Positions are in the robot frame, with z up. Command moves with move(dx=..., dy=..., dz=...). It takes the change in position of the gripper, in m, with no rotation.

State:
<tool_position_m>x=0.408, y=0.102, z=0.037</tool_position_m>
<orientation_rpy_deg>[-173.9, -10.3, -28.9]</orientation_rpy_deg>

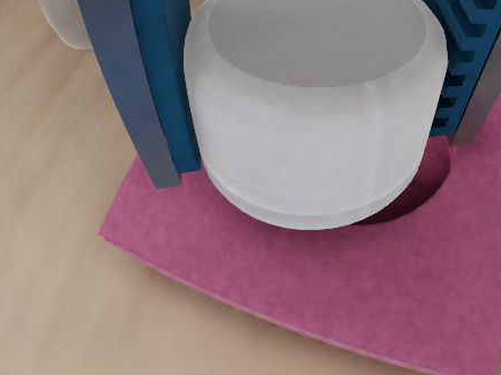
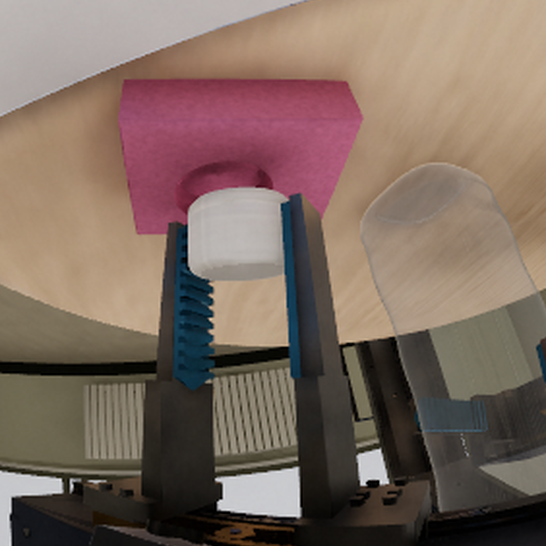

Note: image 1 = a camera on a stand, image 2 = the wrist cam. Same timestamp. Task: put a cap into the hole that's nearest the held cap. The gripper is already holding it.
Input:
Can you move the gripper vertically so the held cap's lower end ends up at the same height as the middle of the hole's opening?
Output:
move(dx=0.000, dy=0.000, dz=-0.012)

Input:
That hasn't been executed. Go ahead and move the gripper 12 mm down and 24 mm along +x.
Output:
move(dx=0.024, dy=0.000, dz=-0.012)
